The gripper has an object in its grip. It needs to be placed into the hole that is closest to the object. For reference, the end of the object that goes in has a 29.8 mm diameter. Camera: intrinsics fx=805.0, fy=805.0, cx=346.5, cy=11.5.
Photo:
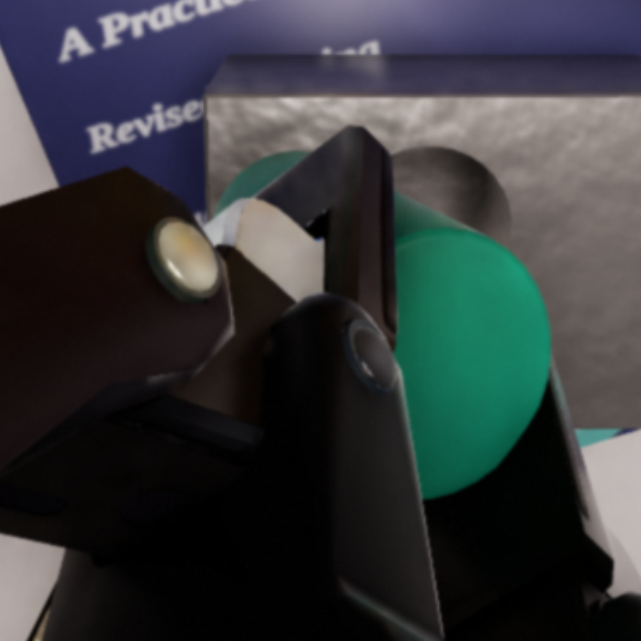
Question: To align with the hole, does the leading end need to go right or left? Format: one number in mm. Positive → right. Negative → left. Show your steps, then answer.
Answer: Leading end at [290, 232], hole at [427, 227]
Gap along the axis ≈ 7.0 mm
Pushed straight in, it lands at [292, 216]
Its miss has a component of 133.7 px left
Scale that way ≈ 5.27 px/mm
Offset = 133.7 / 5.27 = 25.4 mm
=> +25.4
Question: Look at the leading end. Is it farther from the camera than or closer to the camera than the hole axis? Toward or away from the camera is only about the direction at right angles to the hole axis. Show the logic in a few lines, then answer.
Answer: Leading end at [290, 232], hole at [427, 227]
Gap along the axis ≈ 7.0 mm
Pushed straight in, it lands at [292, 216]
Its miss has a component of 21.1 px closer to the camera
Scale that way ≈ 4.98 px/mm
Offset = 21.1 / 4.98 = 4.2 mm
=> Closer
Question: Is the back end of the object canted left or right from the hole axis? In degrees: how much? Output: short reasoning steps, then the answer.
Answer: Leading end at [290, 232]
50 mm back along its center line: [401, 332]
If it were straight, that would be at [268, 412]
The difference has a component of 137.7 px right
At about 8.28 px/mm, that's 137.7 / 8.28 = 16.6 mm
Its back end leans asin(16.6 / 50) = 19° that way, so its leading end points left
=> Right, 19 deg
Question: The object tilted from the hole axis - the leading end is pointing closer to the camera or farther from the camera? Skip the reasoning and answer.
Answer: Farther
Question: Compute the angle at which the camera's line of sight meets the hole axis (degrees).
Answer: 25 deg
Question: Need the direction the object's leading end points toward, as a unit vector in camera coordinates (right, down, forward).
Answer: [-0.34, 0.01, 0.94]
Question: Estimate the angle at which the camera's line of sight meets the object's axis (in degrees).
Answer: 21 deg
